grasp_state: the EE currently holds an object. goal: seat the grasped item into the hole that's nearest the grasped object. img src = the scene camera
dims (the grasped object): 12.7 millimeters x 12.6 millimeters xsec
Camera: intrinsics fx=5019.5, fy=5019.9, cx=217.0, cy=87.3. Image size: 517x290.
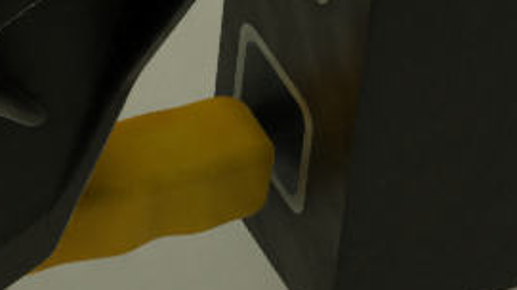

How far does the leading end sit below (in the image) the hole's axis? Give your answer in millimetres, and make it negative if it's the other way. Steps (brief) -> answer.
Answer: Leading end at (257, 151), hole at (271, 117)
Gap along the axis ≈ 2.1 mm
Pushed straight in, it lands at (272, 147)
Its miss has a component of 28.2 px toward the bottom of the picture
Scale that way ≈ 8.22 px/mm
Offset = 28.2 / 8.22 = 3.4 mm
Answer: +3.4

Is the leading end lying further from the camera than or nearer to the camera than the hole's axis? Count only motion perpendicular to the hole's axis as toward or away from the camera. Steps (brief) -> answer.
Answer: Leading end at (257, 151), hole at (271, 117)
Gap along the axis ≈ 2.1 mm
Pushed straight in, it lands at (272, 147)
Its miss has a component of 7.8 px further from the camera
Scale that way ≈ 3.04 px/mm
Offset = 7.8 / 3.04 = 2.6 mm
Answer: Further

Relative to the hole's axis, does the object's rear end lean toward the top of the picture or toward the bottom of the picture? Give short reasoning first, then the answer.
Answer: Leading end at (257, 151)
20 mm back along its center line: (110, 188)
If it were straight, that would be at (110, 198)
The difference has a component of 9.4 px toward the top of the picture
At about 8.32 px/mm, that's 9.4 / 8.32 = 1.1 mm
Its rear end leans asin(1.1 / 20) = 3° that way, so its leading end points toward the bottom of the picture
Answer: Up

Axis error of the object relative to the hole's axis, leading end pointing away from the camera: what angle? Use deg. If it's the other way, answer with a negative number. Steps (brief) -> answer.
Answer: If it were straight, the object would be seen about 69° from end-on
It's seen about 65° from end-on
Its rear end leans 69 - 65 = 4° nearer to the camera, so its leading end points further from the camera
Answer: +4
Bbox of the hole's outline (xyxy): [238, 30, 306, 204]
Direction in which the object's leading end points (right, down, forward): [0.89, -0.21, 0.41]
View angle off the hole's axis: 68°
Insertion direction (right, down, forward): [0.89, -0.27, 0.36]
